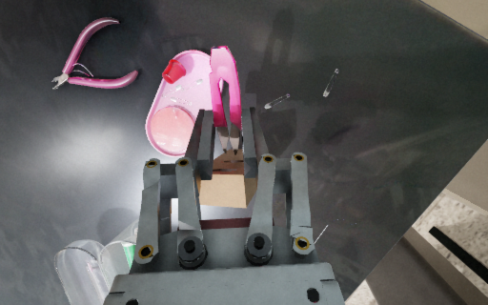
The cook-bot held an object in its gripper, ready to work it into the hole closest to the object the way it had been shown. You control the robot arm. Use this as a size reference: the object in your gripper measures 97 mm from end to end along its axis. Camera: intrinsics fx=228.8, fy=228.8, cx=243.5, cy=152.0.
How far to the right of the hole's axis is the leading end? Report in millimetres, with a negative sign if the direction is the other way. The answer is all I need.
-2.2

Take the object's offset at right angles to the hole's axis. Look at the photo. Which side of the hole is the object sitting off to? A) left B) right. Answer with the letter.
A

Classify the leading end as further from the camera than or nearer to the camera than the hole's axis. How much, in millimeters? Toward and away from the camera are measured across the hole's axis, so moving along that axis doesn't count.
Can't tell exactly from this view: probably between 10.0 mm nearer and 5.0 mm further. A closer look or another angle would help.

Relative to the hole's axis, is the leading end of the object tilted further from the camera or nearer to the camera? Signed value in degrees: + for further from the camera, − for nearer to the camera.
26

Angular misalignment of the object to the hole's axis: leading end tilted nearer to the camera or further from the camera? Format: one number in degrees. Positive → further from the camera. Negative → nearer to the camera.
26
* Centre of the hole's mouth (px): x=233, y=161
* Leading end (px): x=230, y=155
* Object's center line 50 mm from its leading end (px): x=226, y=108
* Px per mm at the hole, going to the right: 1.1
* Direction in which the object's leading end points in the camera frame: [0.03, 0.77, 0.64]
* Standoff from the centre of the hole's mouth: 5.5 mm
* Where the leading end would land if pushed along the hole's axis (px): x=231, y=161
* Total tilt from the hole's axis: 26°
